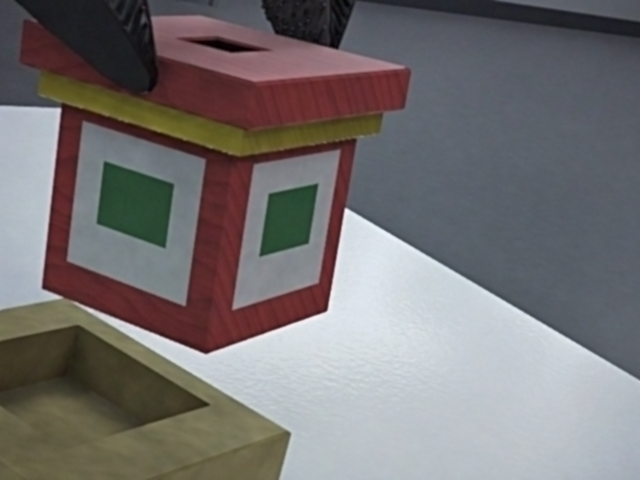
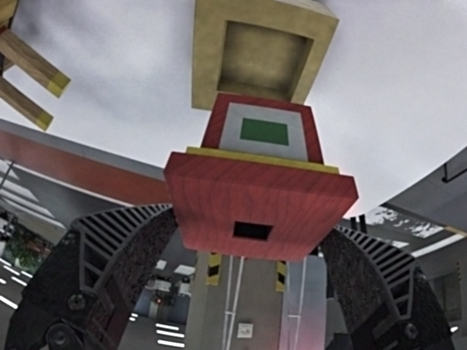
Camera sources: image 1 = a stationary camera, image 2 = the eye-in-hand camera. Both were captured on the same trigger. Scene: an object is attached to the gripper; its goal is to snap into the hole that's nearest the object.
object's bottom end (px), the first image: (187, 301)
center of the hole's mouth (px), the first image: (72, 380)
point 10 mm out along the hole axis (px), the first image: (78, 348)
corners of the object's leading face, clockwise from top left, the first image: (39, 289), (172, 256), (328, 312), (206, 356)
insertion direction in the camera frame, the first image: [-0.24, 0.92, 0.31]
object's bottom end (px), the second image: (258, 133)
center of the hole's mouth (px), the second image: (261, 65)
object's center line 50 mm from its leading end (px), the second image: (254, 199)
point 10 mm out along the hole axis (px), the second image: (261, 72)
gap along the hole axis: 36 mm
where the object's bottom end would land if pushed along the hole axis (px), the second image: (260, 99)
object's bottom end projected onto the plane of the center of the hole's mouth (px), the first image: (159, 423)

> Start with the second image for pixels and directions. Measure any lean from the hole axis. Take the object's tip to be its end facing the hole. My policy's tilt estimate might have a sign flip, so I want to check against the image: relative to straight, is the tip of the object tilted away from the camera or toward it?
The tip is tilted away from the camera.

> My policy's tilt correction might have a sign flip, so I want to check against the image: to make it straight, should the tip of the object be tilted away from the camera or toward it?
The tip should be tilted toward the camera.

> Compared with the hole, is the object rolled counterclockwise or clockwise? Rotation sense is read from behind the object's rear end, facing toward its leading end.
counterclockwise

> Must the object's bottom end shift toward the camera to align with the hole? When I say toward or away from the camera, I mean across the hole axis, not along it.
yes

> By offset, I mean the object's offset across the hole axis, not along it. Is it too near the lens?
No

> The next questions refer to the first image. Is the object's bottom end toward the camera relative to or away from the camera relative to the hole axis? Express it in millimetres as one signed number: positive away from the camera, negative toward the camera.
-15
